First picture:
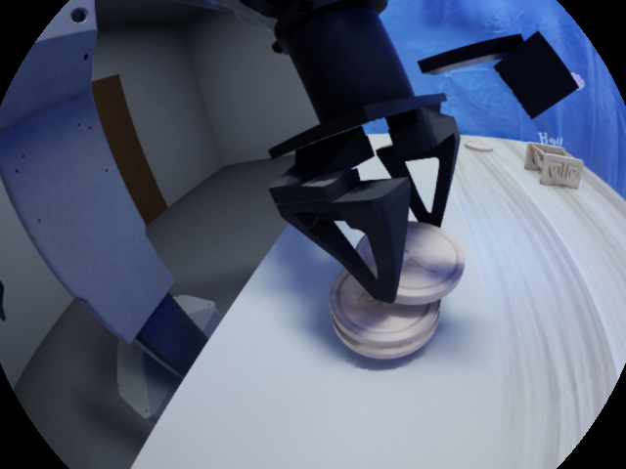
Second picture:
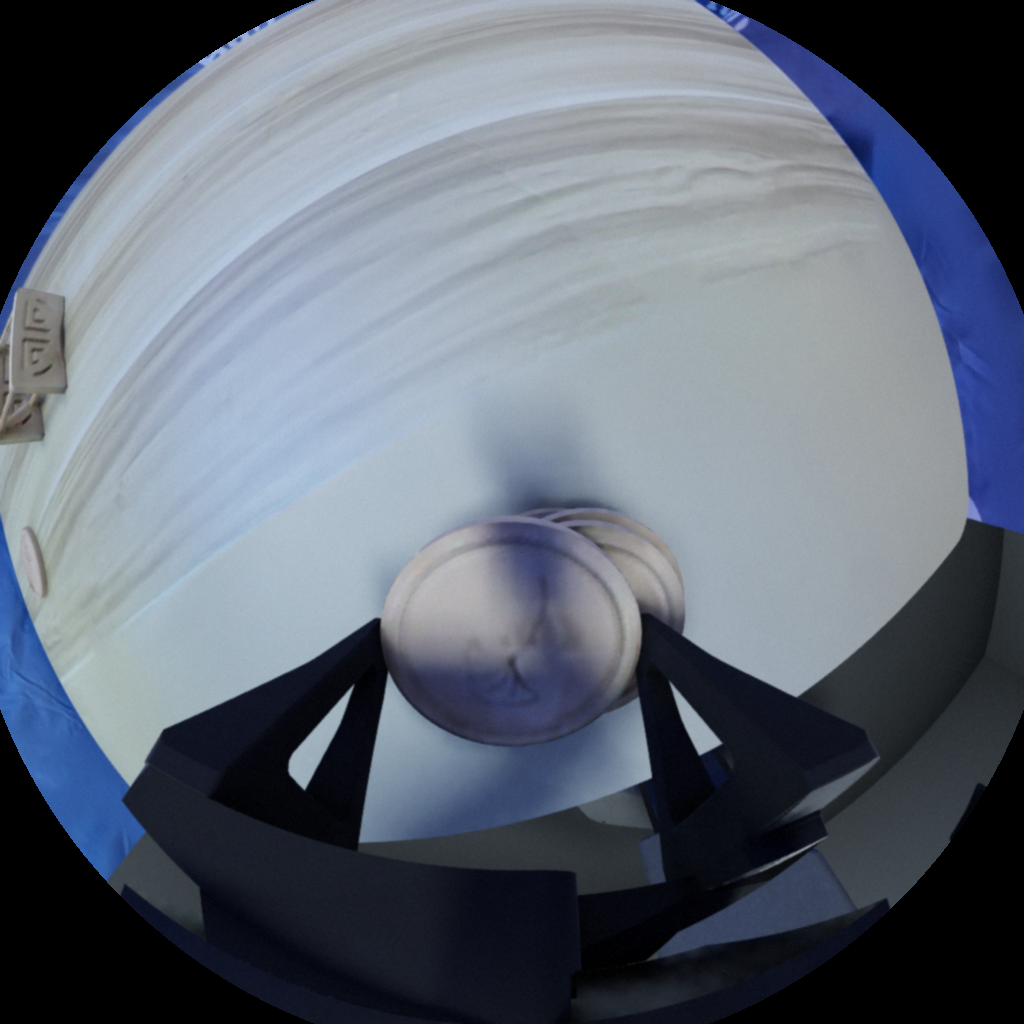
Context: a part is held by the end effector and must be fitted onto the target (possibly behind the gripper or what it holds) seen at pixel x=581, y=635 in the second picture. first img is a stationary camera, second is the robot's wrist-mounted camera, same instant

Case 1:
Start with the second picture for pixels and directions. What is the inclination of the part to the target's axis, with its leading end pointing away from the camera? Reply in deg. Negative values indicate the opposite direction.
0
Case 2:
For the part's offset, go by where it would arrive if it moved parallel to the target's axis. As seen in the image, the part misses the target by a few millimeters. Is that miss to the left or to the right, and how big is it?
To the left, 23 mm
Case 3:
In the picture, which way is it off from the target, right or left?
left
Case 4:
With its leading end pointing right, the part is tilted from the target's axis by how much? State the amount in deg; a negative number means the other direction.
1
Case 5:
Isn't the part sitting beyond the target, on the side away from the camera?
No
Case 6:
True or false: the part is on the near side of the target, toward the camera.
True
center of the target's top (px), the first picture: (385,290)
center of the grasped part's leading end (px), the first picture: (409,260)
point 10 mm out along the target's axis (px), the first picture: (385,281)
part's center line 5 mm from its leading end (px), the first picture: (409,255)
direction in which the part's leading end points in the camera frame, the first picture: [0.19, 0.81, 0.56]
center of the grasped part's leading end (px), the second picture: (510,639)
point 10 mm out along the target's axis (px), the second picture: (586,650)
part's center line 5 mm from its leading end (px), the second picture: (510,647)
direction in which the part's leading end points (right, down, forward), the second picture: [0.01, -0.17, 0.99]
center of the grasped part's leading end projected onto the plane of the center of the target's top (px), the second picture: (510,624)
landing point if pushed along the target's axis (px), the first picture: (408,271)
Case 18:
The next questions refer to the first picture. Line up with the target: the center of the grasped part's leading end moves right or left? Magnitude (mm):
left, 15 mm
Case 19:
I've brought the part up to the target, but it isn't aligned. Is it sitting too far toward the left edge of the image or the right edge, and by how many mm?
The right edge, 15 mm
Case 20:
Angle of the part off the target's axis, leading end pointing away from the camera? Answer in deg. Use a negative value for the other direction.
-1
